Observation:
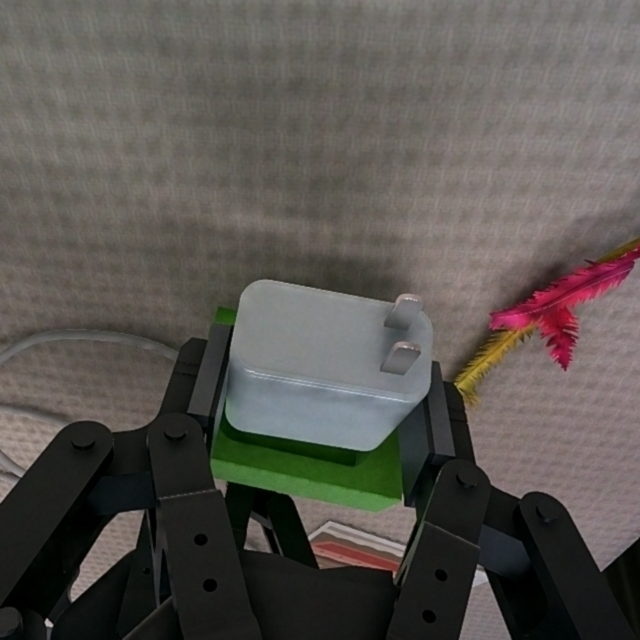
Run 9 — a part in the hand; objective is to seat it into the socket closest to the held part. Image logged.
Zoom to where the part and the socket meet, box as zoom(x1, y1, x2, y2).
zoom(120, 260, 410, 550)
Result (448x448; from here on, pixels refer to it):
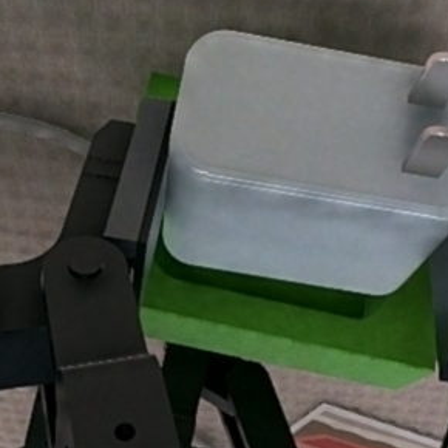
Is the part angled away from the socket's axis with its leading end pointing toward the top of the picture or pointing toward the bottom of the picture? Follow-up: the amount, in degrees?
1° down
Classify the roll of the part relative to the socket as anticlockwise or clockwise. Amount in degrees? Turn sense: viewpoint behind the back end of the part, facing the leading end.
2° anticlockwise
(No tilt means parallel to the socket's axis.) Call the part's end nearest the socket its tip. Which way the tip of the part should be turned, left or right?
It should be turned to the left.
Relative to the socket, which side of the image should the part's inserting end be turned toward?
Left
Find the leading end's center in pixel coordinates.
[290, 219]
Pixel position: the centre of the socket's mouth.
[278, 235]
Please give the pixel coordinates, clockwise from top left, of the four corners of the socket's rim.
[175, 148], [398, 201], [382, 325], [145, 272]
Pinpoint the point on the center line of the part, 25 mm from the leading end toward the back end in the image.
[308, 177]
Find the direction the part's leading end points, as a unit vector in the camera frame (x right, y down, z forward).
[-0.16, 0.43, 0.89]
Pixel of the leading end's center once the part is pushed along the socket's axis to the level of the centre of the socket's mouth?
[277, 236]
